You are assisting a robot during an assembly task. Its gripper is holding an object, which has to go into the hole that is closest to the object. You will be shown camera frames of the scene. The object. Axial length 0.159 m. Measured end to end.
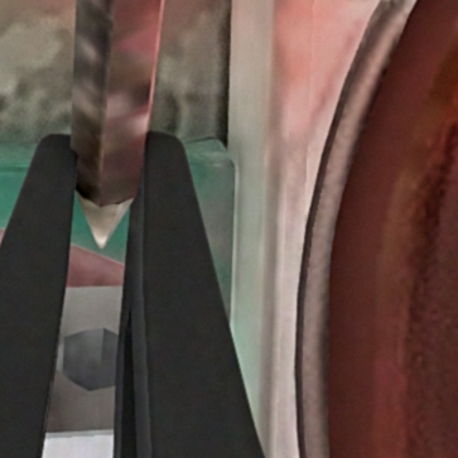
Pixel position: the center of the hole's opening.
x=96, y=358
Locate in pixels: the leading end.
x=101, y=244
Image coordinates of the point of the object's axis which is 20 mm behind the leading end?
x=111, y=120
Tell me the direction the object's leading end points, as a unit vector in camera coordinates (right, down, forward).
[-0.11, 0.65, 0.75]
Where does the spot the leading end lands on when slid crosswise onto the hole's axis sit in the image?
x=104, y=262
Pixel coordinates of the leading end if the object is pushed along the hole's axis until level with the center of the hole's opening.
x=93, y=340
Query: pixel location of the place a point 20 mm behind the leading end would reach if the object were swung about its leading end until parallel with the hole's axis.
x=114, y=85
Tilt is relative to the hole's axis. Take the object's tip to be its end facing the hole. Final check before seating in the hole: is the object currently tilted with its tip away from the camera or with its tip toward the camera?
It is tilted with its tip 14° away from the camera.
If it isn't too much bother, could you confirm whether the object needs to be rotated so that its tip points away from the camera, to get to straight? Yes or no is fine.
No
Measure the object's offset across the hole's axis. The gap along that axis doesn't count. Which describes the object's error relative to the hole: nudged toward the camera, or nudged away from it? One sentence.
It's nudged away from the camera.
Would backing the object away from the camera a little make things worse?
Yes
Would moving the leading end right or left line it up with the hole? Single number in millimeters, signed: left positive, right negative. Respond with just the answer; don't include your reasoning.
-0.5
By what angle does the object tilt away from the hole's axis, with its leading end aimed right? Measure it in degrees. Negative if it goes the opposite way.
0
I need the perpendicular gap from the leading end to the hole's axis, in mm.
2.6
